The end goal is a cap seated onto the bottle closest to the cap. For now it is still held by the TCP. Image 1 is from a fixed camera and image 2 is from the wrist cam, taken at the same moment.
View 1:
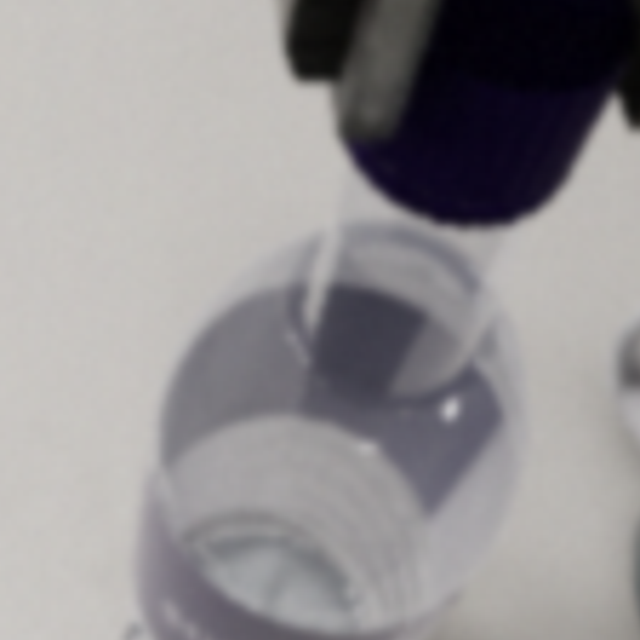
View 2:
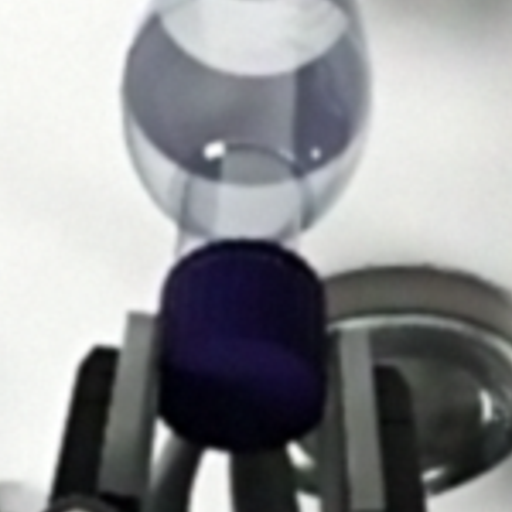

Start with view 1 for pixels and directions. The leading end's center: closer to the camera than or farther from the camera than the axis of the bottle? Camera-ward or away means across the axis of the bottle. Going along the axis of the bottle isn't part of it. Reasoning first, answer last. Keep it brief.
View 1: leading end at (454,130), bottle at (394,309)
View 2: leading end at (243,298), bottle at (241,203)
Let g be the gap along the axis, d the offset away from view 1's camera, and s the offset to the right in view 1
s ≈ -1.7 mm
In view 1 it looks 22.8 mm out along the axis: 0.53 g + 0.85 d + 0.01 s = 22.8
In view 2 it looks 17.2 mm out along the axis: 0.63 g - 0.67 d + 0.4 s = 17.2
Solving: g = 34.2 mm, d = 5.5 mm
Final answer: Farther
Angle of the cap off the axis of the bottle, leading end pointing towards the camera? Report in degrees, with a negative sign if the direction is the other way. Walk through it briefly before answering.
Leading end at (454,130)
20 mm back along its center line: (499,19)
If it were straight, that would be at (498,21)
The difference has a component of 2.3 px farther from the camera
At about 6.48 px/mm, that's 2.3 / 6.48 = 0.4 mm
Its tail end leans asin(0.4 / 20) = 1° that way, so its leading end points closer to the camera
Final answer: 1
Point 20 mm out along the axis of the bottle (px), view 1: (426,233)
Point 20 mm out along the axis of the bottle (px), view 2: (237,267)
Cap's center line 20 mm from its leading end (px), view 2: (240,380)
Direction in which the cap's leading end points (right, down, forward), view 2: [0.02, -0.45, 0.89]
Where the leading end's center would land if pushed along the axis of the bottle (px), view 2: (249,182)
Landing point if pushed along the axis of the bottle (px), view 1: (395,273)
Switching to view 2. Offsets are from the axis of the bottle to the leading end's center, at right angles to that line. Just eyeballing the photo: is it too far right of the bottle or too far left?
It's too far right.
